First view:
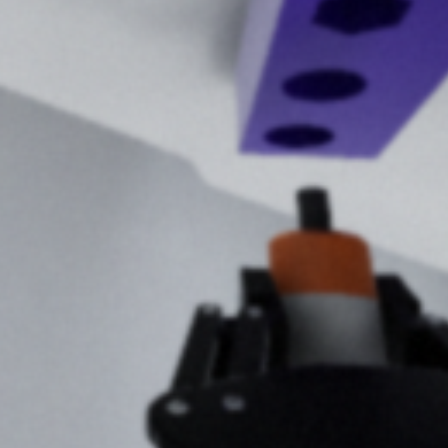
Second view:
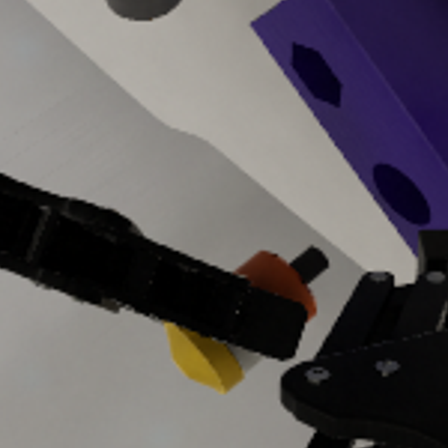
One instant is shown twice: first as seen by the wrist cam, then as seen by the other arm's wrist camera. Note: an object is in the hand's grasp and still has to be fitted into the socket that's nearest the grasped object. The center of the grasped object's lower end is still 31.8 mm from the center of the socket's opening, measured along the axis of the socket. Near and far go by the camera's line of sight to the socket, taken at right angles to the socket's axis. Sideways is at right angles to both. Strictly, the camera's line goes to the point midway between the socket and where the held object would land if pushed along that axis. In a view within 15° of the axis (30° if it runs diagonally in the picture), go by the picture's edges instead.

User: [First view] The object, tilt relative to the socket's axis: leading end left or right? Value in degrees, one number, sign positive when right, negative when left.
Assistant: 0
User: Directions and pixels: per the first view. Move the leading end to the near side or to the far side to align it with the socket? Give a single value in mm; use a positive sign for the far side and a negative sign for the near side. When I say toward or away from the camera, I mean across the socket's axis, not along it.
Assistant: 1.9
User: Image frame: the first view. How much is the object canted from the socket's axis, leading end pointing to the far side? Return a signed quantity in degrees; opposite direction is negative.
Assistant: 0
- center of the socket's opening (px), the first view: (323, 86)
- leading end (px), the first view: (311, 190)
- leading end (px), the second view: (320, 255)
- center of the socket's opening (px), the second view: (401, 194)
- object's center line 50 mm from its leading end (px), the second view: (198, 354)
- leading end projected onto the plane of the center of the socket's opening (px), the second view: (390, 195)
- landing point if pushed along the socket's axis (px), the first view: (300, 85)
